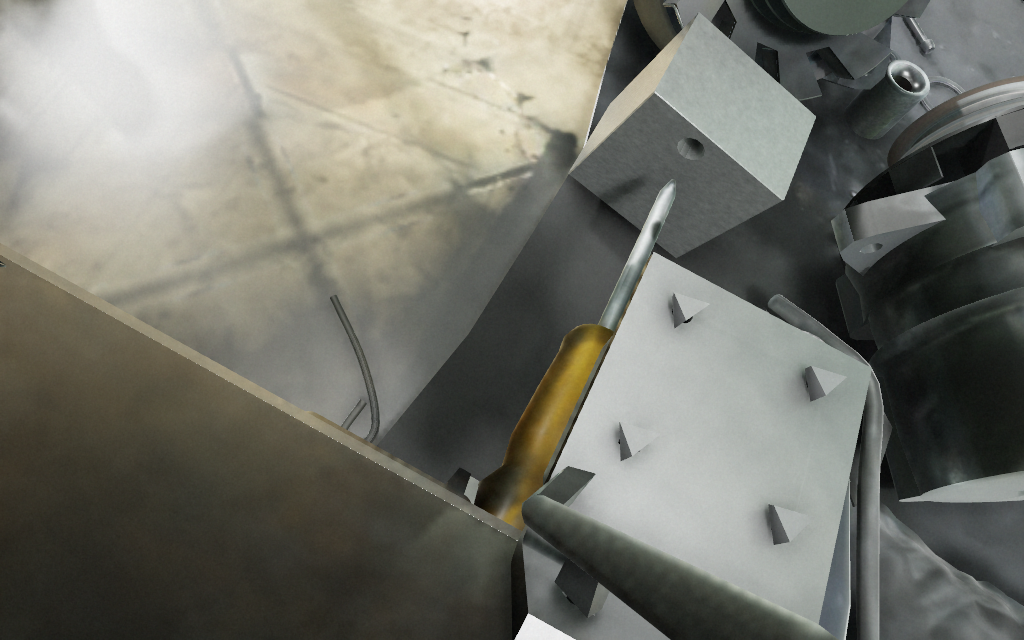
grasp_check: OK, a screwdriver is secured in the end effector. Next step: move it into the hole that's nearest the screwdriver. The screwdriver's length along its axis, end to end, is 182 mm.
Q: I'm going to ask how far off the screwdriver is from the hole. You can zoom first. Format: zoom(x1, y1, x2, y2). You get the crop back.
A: zoom(590, 100, 720, 230)
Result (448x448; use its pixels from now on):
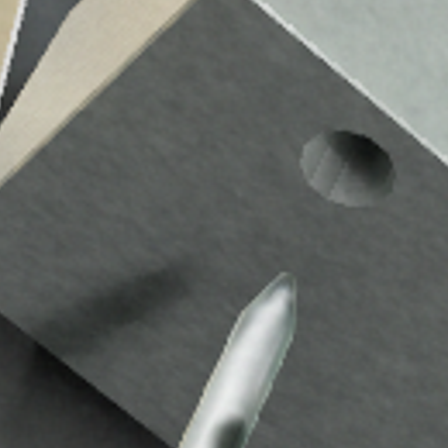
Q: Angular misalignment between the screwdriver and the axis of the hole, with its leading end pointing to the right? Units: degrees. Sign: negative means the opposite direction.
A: -1
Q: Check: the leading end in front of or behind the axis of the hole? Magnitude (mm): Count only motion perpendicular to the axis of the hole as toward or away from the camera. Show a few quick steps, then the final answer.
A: Leading end at [287, 279], hole at [347, 169]
Gap along the axis ≈ 16.8 mm
Pushed straight in, it lands at [337, 180]
Its miss has a component of 14.5 px away from the viewer
Scale that way ≈ 6.43 px/mm
Offset = 14.5 / 6.43 = 2.3 mm
Answer: 2.3 mm behind
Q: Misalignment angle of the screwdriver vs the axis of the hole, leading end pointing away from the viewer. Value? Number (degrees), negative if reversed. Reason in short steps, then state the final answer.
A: Leading end at [287, 279]
20 mm back along its center line: [238, 389]
If it were straight, that would be at [224, 405]
The difference has a component of 18.5 px toward the viewer
At about 5.94 px/mm, that's 18.5 / 5.94 = 3.1 mm
Its tail end leans asin(3.1 / 20) = 9° that way, so its leading end points away from the viewer
Answer: +9
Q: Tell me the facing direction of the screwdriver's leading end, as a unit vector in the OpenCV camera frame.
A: [0.41, -0.72, 0.56]
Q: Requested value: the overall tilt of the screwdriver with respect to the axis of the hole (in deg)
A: 9
